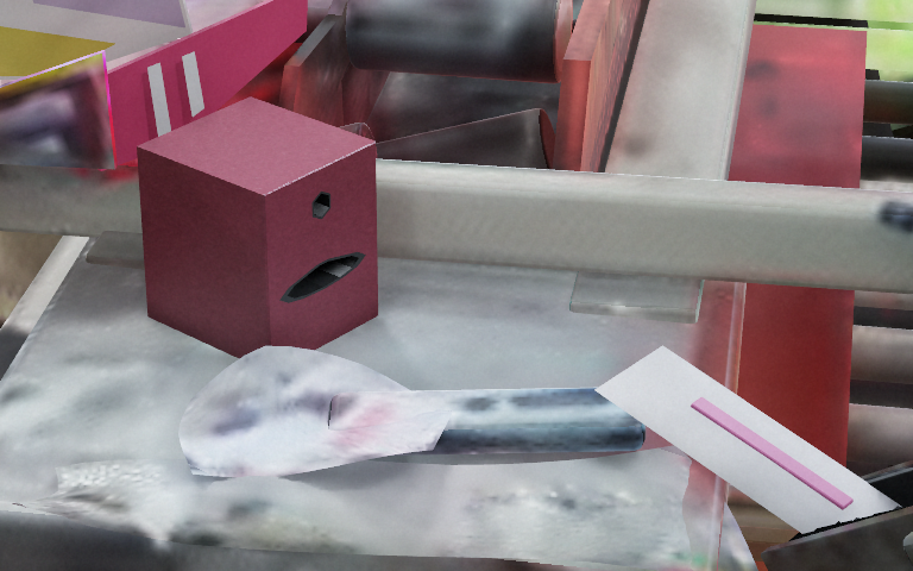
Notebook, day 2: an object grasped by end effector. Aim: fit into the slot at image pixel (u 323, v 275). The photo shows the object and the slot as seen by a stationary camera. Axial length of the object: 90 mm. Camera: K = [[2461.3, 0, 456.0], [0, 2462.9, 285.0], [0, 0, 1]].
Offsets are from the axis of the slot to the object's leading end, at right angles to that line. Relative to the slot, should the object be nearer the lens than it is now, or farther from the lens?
Farther

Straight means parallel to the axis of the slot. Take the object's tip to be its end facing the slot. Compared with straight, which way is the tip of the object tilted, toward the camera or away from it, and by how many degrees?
Toward the camera, 9°

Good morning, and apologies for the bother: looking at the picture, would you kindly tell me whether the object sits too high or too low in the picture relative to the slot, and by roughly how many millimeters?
Too high, by 8 mm

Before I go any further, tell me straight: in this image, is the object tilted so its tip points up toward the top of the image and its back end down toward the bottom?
Yes
